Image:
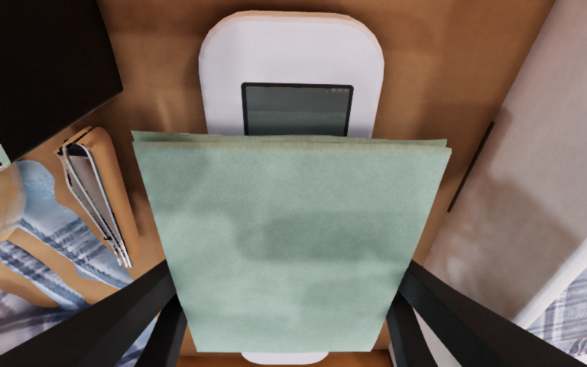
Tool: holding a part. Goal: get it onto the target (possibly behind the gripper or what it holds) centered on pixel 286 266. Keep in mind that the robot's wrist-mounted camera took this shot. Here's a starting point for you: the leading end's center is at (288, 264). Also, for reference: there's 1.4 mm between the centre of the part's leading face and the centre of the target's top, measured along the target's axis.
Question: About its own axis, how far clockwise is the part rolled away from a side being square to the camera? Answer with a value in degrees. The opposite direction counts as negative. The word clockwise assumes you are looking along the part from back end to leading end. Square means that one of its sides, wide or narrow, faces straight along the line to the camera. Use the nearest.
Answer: 1

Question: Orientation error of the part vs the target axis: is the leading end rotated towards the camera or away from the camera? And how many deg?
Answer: towards, 1°

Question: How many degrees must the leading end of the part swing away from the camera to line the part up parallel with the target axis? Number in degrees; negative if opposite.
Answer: 1

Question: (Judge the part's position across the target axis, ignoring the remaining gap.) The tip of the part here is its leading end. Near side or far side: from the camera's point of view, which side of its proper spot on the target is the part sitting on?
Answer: Near side

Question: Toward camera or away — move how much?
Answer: 2.8 mm away from the camera.

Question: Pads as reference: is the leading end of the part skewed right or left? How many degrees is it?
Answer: left, 1°

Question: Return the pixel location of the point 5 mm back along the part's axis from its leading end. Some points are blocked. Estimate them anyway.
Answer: (288, 277)

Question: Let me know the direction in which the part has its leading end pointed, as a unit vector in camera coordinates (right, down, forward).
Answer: [-0.01, -0.60, 0.80]

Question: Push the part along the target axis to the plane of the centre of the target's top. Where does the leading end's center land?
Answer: (288, 261)

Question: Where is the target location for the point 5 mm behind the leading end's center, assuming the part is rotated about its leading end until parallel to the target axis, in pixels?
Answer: (288, 277)
